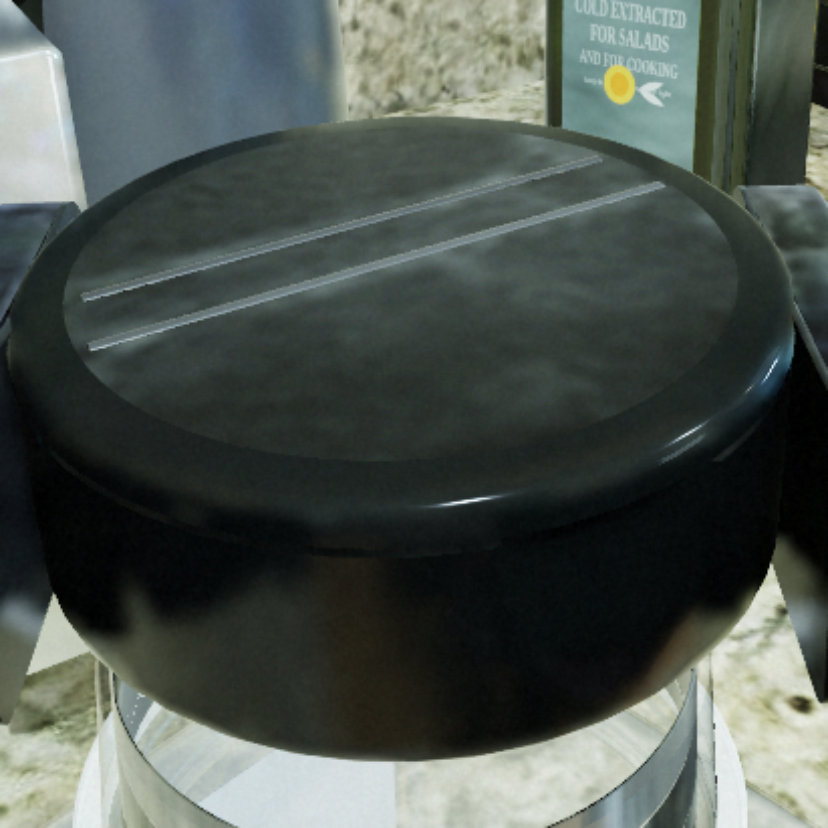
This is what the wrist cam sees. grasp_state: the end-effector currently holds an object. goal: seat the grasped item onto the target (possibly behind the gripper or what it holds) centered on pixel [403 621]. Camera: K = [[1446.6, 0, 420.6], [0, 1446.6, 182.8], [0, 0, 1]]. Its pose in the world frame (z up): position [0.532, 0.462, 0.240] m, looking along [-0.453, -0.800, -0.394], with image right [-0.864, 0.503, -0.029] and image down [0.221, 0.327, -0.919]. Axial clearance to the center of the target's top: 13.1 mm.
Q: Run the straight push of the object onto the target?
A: Not yet. Swing the object's rear end 3° farther from the camera, pivoting on its bottom. Move the object 1.0 mm left. Then push it straight on.

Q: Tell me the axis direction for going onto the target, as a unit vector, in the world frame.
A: [0.00, 0.00, -1.00]

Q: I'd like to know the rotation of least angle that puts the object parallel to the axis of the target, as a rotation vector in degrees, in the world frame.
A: [2, -2, 0]

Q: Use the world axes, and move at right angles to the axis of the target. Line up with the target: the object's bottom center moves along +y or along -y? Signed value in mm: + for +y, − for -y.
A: -0.4

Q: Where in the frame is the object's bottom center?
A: (410, 483)

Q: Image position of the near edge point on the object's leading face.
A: (424, 769)

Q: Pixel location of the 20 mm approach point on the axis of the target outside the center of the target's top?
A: (394, 407)

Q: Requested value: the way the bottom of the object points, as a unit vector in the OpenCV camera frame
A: [0.03, 0.90, 0.44]

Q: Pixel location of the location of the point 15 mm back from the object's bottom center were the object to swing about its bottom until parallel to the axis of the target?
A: (404, 309)

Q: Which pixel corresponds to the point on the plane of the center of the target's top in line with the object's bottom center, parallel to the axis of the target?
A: (415, 620)
